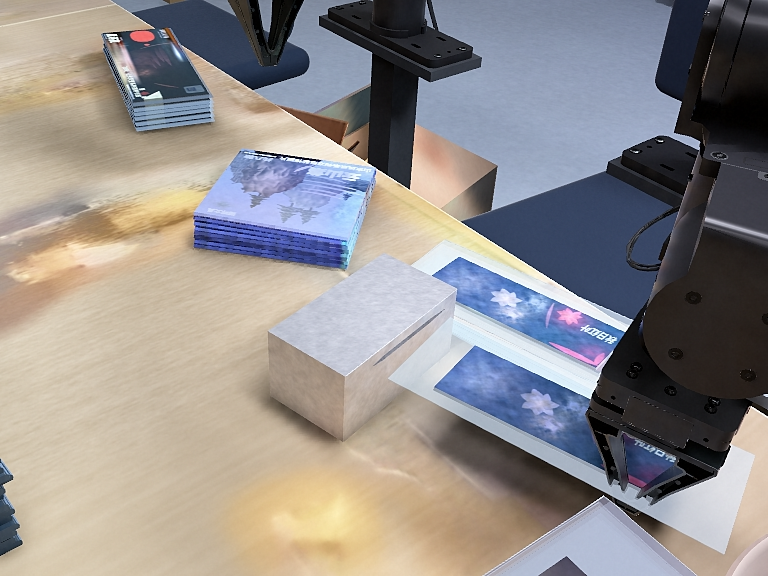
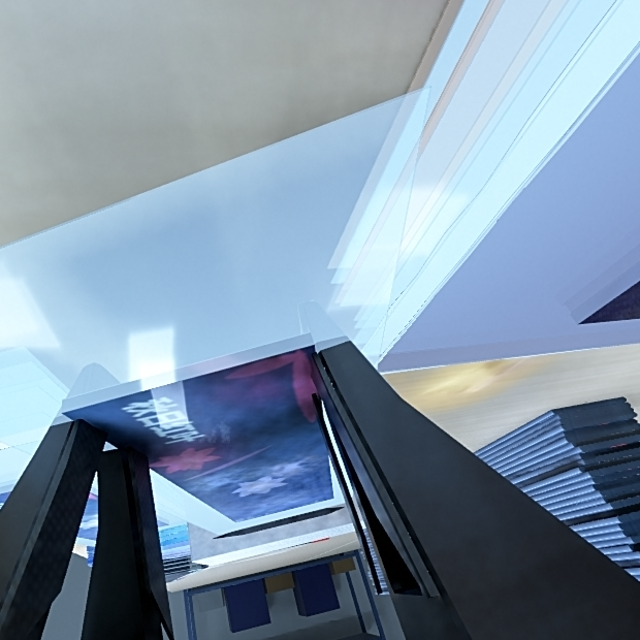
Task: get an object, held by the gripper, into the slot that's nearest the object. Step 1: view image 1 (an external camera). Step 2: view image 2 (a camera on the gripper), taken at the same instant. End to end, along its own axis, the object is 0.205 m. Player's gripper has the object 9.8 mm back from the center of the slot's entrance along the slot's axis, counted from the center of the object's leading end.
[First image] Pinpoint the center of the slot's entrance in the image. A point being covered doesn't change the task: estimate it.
(410, 336)
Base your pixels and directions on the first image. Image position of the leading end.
(419, 346)
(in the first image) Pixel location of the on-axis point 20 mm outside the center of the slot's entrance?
(436, 349)
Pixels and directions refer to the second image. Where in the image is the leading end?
(284, 518)
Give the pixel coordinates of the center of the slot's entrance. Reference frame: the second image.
(278, 522)
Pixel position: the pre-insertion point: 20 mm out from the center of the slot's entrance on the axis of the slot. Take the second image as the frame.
(277, 517)
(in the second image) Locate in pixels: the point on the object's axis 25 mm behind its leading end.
(278, 510)
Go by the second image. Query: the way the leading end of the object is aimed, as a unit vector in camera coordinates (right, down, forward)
[0.19, 0.49, 0.85]
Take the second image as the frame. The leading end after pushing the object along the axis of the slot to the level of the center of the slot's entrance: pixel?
(284, 520)
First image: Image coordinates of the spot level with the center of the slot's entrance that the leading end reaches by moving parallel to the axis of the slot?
(407, 339)
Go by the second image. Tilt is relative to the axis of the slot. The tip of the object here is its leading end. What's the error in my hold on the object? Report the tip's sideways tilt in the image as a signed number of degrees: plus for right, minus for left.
6°
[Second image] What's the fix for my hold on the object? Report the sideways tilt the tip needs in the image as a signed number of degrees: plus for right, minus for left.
-6°
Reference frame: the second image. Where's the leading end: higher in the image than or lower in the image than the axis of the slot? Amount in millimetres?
1 mm higher
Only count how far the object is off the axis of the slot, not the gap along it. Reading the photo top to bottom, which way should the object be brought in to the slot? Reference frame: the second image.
Toward the bottom
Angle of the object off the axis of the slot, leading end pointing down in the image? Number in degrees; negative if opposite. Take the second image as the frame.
1
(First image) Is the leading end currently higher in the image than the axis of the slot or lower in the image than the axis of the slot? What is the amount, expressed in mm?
3 mm lower
